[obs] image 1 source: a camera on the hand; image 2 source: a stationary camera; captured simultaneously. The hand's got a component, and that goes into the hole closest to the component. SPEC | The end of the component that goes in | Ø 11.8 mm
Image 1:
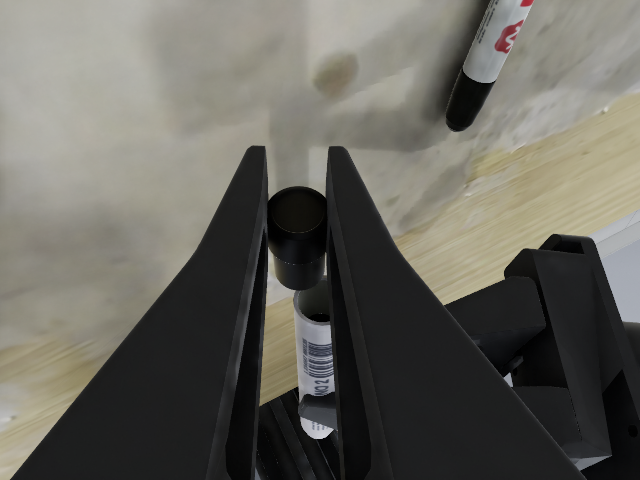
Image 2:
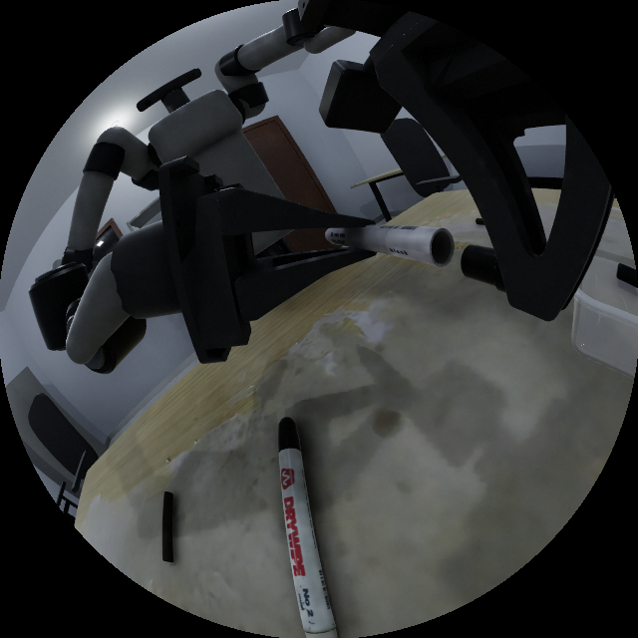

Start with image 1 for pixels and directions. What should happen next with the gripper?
Shift the component 5 mm right and 3 mm towards the camera. Then push it straight in.
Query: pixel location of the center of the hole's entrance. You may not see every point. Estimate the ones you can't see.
[322, 299]
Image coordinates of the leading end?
[299, 269]
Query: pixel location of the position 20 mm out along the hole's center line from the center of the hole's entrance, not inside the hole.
[323, 255]
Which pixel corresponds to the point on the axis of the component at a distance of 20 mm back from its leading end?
[298, 221]
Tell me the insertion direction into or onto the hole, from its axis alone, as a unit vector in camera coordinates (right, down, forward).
[-0.01, 0.56, 0.83]
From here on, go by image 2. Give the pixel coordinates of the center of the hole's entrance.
[442, 247]
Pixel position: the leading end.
[469, 261]
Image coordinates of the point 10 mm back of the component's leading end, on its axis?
[493, 266]
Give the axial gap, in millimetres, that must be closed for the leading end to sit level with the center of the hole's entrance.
9 mm
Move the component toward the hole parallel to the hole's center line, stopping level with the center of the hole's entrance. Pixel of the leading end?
[451, 256]
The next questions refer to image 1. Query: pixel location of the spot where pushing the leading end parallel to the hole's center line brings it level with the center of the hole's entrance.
[300, 287]
